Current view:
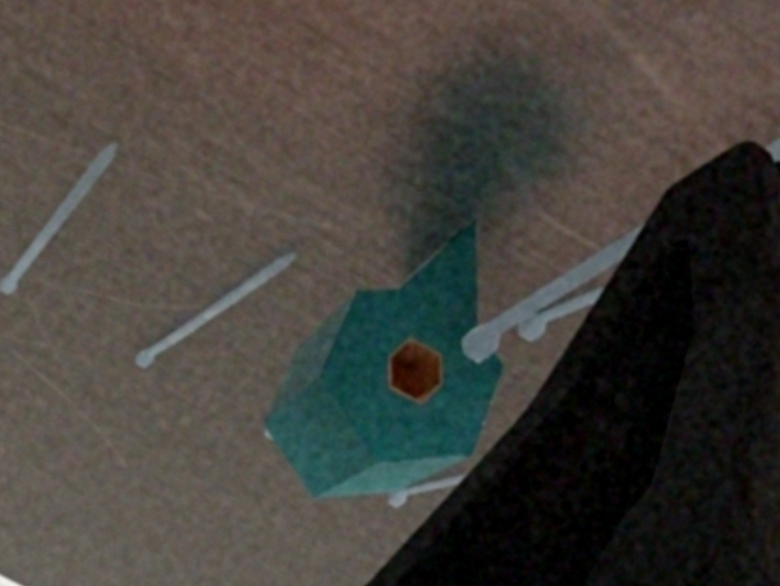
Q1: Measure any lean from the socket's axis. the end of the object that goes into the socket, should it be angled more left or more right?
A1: right
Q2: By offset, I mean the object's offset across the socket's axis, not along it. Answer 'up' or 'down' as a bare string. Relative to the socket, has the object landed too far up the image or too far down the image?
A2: down
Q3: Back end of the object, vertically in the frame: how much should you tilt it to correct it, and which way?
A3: 8°, down
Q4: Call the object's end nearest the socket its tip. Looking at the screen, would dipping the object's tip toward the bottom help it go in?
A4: No
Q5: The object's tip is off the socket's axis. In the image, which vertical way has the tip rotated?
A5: Down
